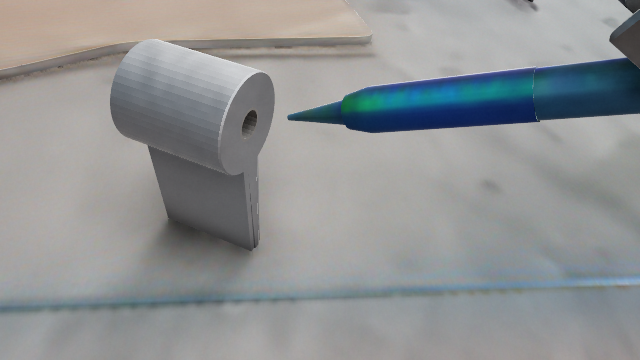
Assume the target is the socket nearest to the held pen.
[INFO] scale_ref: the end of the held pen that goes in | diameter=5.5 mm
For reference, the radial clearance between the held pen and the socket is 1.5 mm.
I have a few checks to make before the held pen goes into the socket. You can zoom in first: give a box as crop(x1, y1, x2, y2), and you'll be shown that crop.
crop(180, 0, 380, 200)
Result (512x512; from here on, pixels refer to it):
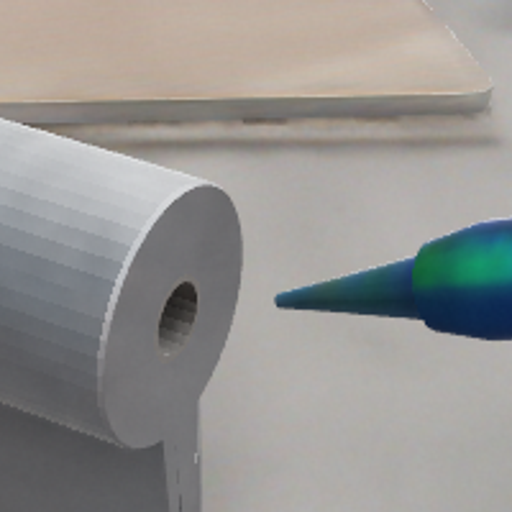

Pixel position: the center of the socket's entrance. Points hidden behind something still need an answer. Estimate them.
(177, 318)

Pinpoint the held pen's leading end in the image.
(278, 300)

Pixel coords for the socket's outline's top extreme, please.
(189, 281)

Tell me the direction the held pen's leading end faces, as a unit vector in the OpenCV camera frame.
[-0.85, 0.02, 0.53]

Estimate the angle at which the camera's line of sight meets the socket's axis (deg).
65°

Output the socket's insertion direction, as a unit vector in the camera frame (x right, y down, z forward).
[-0.91, -0.32, 0.28]

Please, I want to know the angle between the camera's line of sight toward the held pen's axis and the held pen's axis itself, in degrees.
55°

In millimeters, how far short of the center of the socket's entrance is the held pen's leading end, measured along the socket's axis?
12.2 mm

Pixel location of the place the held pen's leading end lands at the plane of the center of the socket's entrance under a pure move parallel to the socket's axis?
(177, 268)

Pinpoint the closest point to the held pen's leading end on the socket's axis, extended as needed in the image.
(276, 351)

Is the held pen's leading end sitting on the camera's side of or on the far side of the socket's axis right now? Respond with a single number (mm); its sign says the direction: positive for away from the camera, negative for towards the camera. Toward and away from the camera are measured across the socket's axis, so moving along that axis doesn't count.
-4.0

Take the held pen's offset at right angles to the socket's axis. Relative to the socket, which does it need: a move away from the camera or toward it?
away

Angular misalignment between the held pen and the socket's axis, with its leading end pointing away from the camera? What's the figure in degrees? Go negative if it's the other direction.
16

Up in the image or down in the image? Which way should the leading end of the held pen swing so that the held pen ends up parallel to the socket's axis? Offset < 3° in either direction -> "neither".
Up

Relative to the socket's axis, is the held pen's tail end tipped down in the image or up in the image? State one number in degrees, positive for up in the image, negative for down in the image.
19

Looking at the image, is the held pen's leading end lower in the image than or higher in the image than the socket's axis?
Higher

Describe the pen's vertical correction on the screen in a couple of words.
Move it down
